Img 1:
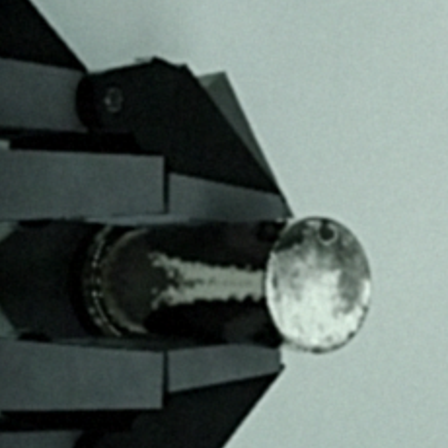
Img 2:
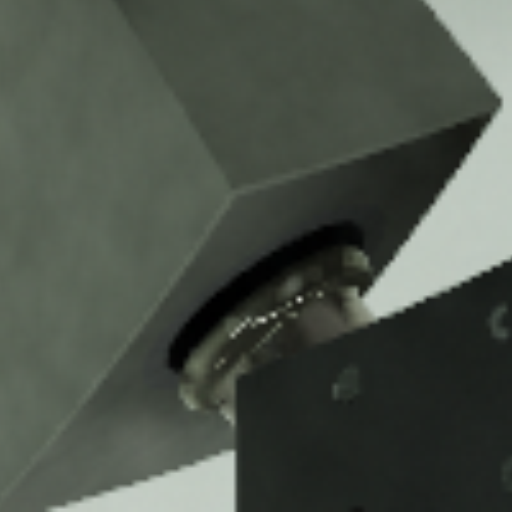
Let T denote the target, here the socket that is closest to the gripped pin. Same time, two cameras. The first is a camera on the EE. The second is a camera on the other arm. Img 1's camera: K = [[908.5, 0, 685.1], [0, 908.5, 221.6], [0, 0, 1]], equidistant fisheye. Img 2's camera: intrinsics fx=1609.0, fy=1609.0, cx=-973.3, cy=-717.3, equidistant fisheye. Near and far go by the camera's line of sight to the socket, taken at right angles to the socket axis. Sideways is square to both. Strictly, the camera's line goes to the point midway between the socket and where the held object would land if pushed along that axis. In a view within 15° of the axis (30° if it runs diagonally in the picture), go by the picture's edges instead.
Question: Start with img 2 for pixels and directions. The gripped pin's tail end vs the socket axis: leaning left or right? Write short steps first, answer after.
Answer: Leading end at (266, 317)
10 mm back along its center line: (308, 378)
If it were straight, that would be at (302, 381)
The difference has a component of 6.3 px right
At about 9.15 px/mm, that's 6.3 / 9.15 = 0.7 mm
Its tail end leans asin(0.7 / 10) = 4° that way, so its leading end points left
So: Right
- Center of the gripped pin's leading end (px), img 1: (135, 280)
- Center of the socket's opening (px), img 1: (127, 281)
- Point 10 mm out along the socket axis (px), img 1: (150, 285)
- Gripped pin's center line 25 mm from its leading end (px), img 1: (192, 282)
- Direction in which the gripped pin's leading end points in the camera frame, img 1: [-0.86, 0.04, 0.51]
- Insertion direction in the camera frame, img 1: [-0.89, -0.03, 0.46]
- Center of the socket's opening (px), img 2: (267, 301)
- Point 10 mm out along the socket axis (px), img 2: (303, 365)
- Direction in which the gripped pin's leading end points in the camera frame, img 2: [-0.04, -0.33, 0.94]
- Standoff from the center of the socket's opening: 1.6 mm
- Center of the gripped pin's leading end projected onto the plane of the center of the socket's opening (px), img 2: (261, 307)
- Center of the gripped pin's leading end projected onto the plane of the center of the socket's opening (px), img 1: (131, 279)
